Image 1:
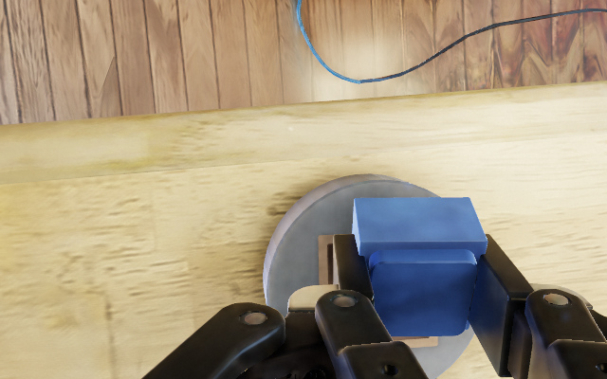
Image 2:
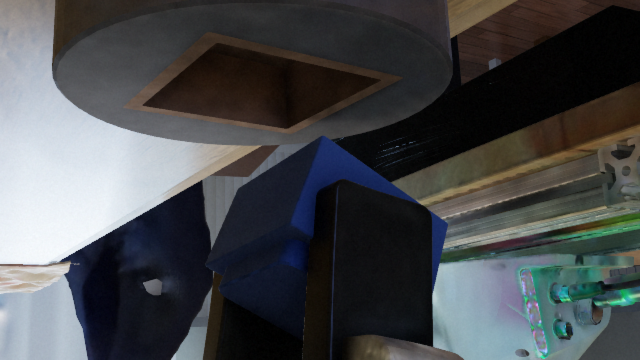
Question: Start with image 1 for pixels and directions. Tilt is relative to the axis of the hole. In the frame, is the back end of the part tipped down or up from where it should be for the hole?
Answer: down
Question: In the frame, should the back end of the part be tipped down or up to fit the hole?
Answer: up
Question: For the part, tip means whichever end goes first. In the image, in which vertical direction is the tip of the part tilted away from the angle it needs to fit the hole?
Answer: Up
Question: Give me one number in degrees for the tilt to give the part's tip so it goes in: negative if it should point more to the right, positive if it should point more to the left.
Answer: +5°
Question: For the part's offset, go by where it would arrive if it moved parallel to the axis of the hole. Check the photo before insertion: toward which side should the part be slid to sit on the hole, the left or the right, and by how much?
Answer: The left, 3.0 mm
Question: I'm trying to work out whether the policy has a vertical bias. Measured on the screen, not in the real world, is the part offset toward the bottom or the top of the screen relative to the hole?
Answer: Top
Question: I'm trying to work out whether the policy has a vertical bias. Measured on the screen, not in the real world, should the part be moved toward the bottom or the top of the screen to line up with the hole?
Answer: Bottom
